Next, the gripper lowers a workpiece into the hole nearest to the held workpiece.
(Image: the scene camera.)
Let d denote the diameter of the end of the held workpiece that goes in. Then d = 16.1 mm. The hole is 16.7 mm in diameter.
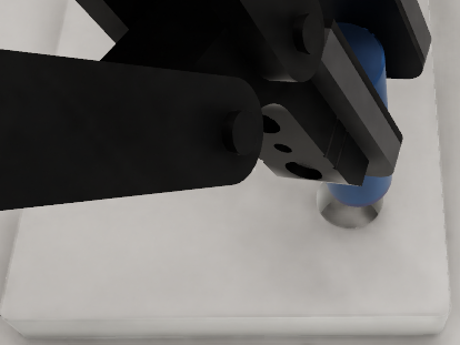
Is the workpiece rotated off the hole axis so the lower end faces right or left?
Right
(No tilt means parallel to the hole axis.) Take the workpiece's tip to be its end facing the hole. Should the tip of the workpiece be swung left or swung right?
It should be swung left.
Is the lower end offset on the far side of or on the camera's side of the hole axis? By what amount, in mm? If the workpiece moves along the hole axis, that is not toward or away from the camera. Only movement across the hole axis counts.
0.9 mm to the camera's side
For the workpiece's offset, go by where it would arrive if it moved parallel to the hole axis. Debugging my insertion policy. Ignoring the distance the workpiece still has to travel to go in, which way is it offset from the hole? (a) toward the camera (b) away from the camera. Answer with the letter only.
a
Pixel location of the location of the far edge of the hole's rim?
(350, 170)
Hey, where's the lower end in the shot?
(358, 176)
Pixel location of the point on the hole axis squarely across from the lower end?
(350, 173)
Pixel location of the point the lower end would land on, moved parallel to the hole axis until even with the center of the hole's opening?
(358, 202)
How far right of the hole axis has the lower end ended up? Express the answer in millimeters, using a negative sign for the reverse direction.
2.1
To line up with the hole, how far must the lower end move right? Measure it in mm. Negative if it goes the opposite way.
-2.1
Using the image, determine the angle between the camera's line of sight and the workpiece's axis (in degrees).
25
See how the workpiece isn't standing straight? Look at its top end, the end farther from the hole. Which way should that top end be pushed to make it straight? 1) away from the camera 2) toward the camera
1
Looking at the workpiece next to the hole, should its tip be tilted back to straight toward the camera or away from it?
Its tip should be tilted back toward the camera.
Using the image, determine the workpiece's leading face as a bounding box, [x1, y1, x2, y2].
[325, 146, 392, 207]
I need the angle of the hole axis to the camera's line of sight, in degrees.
30
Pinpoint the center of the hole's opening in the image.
(349, 198)
